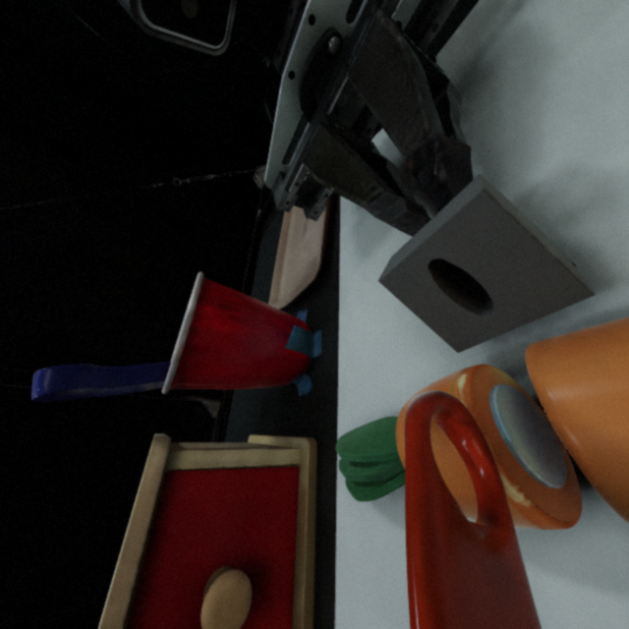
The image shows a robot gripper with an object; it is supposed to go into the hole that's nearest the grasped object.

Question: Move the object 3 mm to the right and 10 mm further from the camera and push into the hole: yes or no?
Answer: No. That move goes the wrong way. Tilt the object's rear end 14° to the left, pivoting on its leading end. Shift the object 3 mm to the right and 10 mm nearer to the camera. Then push it straight in.
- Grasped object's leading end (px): (439, 398)
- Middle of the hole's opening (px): (460, 287)
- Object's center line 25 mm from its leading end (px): (470, 540)
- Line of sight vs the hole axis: 29°
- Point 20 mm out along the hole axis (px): (458, 328)
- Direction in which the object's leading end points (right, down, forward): [0.23, -0.56, 0.79]
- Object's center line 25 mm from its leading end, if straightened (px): (426, 526)
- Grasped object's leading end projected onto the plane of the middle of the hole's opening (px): (448, 316)
